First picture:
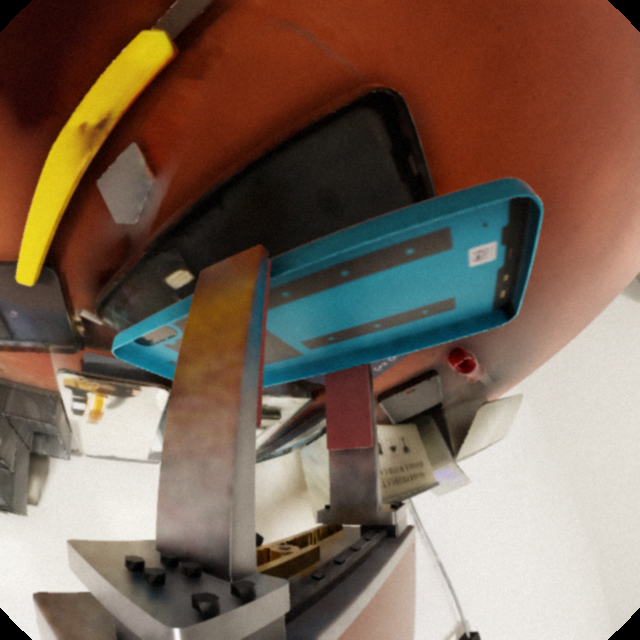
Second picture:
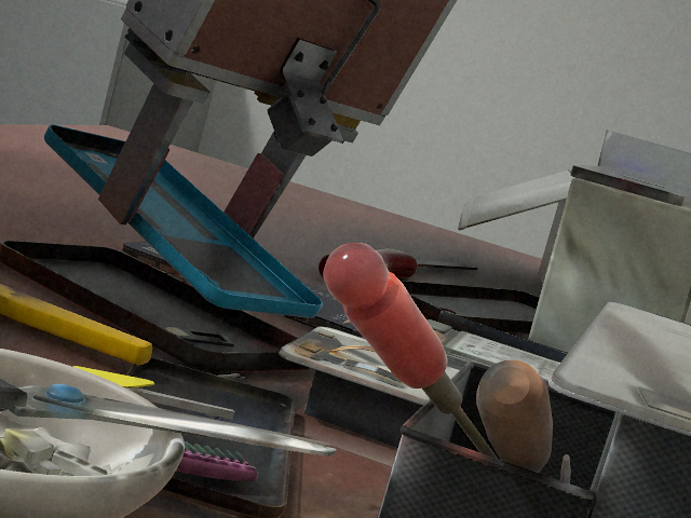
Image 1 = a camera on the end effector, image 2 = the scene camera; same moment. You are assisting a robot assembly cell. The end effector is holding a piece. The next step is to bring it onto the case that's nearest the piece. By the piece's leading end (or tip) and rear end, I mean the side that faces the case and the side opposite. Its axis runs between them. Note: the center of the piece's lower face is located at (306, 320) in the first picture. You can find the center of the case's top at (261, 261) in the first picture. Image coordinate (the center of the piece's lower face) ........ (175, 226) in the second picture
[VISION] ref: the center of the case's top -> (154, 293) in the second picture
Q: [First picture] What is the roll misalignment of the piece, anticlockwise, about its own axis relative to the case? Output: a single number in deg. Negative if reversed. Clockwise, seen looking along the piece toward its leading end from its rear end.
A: -1

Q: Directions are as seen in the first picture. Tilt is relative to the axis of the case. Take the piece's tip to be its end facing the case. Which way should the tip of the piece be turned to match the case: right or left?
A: Left

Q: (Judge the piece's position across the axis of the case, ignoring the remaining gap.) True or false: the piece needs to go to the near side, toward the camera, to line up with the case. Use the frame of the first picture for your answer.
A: True

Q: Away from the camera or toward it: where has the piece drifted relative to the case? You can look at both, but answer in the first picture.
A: Away from it

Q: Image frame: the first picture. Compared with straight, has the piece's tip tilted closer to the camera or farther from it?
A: Closer to the camera.

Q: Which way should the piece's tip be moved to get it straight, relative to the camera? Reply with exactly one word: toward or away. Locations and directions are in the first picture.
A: away

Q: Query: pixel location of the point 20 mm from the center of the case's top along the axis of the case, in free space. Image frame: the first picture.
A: (268, 292)

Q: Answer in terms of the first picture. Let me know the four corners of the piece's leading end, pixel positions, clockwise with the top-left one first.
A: (109, 335), (528, 167), (508, 304), (218, 382)

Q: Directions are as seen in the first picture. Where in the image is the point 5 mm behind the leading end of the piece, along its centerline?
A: (307, 332)

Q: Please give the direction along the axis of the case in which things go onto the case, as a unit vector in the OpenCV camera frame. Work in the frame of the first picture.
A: [-0.27, -0.75, 0.61]

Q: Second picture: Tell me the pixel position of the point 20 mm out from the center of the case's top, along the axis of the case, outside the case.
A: (164, 256)

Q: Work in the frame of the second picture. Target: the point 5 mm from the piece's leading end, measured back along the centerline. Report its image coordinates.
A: (179, 217)

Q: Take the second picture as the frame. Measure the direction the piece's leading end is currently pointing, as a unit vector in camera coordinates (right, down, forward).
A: [-0.47, 0.84, 0.27]

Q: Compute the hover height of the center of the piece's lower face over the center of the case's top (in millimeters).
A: 34

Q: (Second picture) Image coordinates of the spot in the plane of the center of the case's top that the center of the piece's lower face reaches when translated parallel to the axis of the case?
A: (159, 289)

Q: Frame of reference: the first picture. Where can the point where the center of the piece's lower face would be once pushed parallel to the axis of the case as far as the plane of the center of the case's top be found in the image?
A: (288, 265)

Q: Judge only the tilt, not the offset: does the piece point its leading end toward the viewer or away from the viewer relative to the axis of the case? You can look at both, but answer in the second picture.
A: Away

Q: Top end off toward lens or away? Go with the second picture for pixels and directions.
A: toward
